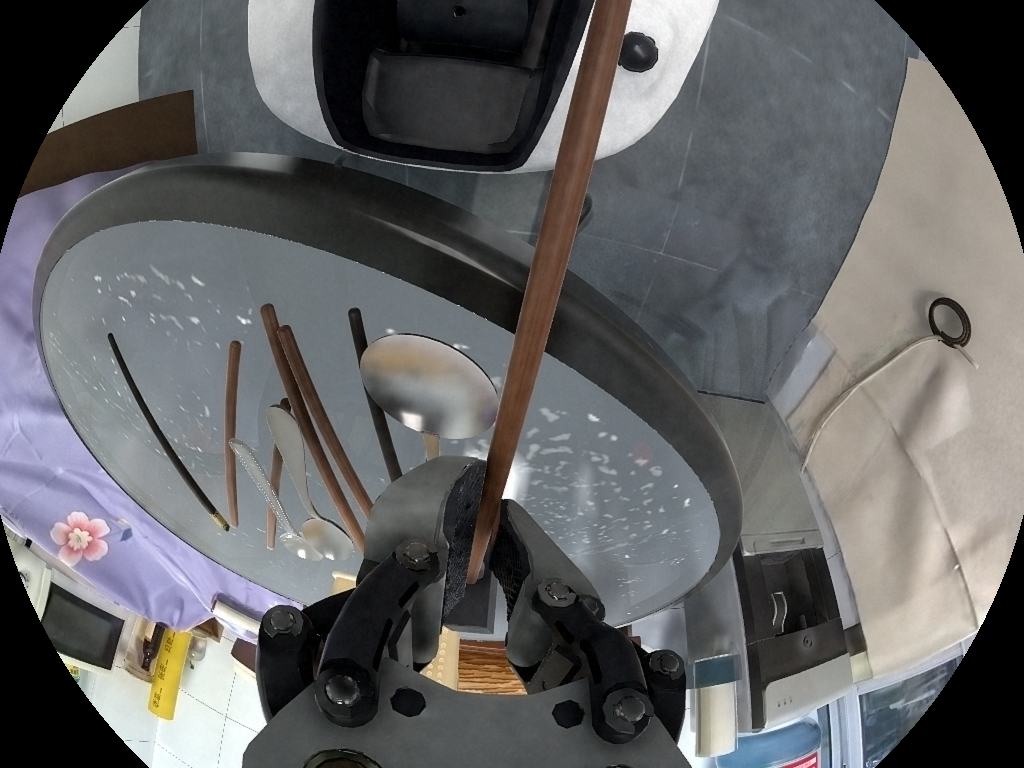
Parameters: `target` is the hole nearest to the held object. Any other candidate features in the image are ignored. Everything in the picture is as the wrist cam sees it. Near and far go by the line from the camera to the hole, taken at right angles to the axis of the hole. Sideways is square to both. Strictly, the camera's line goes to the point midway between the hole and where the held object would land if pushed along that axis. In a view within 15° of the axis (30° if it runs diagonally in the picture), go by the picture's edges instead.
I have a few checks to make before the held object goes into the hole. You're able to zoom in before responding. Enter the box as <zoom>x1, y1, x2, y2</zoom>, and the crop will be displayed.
<zoom>420, 530, 520, 630</zoom>
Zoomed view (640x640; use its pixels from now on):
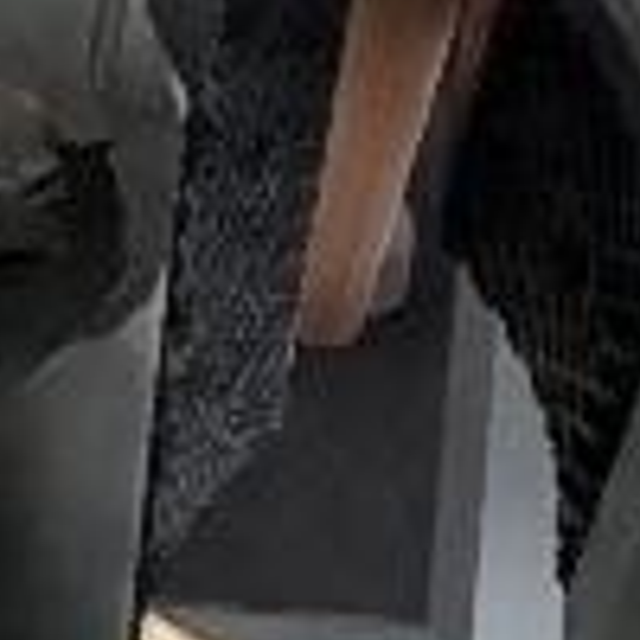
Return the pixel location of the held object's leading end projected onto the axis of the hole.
[337, 239]
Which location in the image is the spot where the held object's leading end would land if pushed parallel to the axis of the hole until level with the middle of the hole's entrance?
[323, 317]
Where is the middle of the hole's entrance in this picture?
[346, 253]
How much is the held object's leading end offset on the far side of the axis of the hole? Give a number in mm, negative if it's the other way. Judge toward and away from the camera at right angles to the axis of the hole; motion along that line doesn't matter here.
-4
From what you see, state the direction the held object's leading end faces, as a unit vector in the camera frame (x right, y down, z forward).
[-0.18, 0.77, 0.61]
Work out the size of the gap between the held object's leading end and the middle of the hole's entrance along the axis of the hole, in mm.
4 mm
